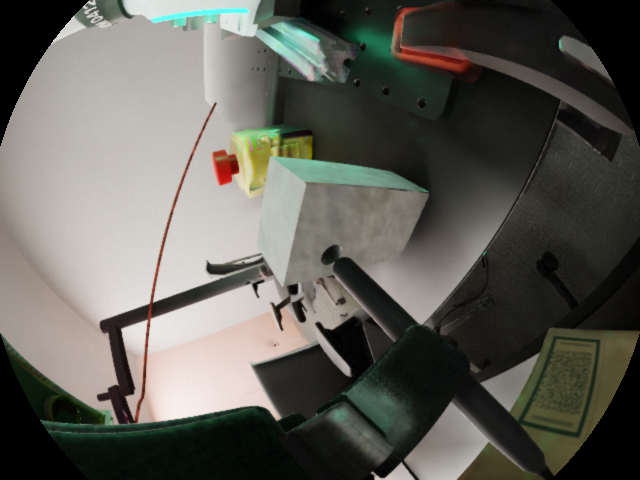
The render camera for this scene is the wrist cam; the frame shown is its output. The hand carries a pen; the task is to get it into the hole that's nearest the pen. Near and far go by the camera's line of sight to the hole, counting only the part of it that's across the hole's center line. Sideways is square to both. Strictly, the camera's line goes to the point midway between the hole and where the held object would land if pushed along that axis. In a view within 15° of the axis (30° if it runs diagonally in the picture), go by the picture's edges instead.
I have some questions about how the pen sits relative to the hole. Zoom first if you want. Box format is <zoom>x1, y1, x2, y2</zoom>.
<zoom>270, 230, 390, 350</zoom>
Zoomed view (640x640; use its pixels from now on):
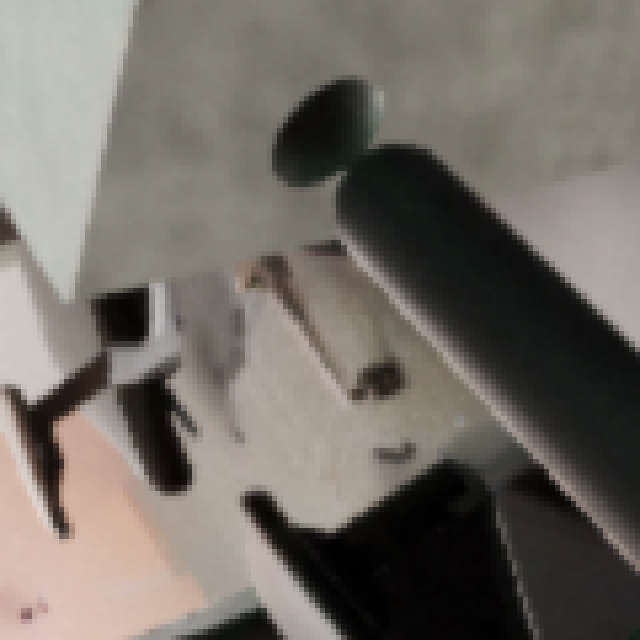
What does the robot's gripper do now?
Swing the pen's back end 4 deg farther from the camera, pivoting on its leading end. Shift the pen 4.8 mm farther from the camera. Then push it straight in.
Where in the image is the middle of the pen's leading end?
[373, 183]
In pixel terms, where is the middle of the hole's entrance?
[329, 133]
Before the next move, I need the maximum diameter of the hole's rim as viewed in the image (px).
135 px
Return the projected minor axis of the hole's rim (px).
79 px
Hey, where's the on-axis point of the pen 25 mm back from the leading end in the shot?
[597, 413]
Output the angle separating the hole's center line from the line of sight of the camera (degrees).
54 deg
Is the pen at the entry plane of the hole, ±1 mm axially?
No
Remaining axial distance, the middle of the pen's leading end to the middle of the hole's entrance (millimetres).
9.5 mm
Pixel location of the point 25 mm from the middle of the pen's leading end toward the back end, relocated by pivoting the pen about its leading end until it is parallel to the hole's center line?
[601, 423]
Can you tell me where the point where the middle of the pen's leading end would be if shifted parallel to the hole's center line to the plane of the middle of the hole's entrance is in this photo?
[302, 108]
